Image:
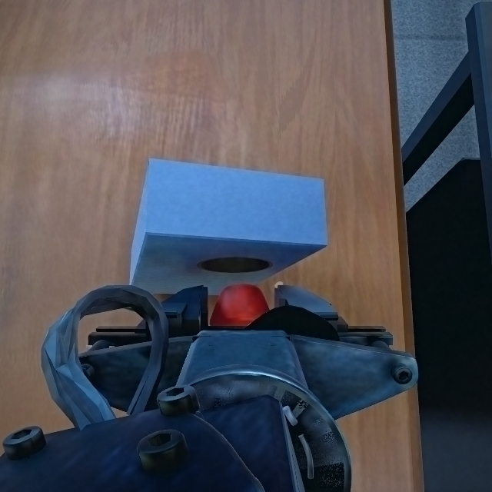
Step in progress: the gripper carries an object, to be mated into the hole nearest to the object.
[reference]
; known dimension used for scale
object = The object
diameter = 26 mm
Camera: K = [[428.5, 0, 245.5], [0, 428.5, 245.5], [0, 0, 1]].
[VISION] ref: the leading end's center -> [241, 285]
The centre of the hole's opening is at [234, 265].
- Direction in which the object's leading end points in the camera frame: [-0.01, -0.94, 0.34]

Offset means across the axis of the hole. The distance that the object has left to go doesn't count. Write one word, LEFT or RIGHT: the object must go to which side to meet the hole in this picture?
LEFT

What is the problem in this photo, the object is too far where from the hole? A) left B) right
B
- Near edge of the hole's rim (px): [234, 257]

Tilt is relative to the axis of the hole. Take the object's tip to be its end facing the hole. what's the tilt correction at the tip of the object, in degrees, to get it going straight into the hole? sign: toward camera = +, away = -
+5°

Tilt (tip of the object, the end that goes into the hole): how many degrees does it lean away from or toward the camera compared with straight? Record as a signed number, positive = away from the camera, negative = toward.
5°
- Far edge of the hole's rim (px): [235, 272]
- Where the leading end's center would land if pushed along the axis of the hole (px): [241, 269]
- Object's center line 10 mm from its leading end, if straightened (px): [241, 309]
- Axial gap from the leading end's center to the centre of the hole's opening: 0.0069 m

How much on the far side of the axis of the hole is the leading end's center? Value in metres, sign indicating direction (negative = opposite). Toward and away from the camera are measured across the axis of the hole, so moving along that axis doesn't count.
+0.0077

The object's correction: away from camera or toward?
Toward the camera.
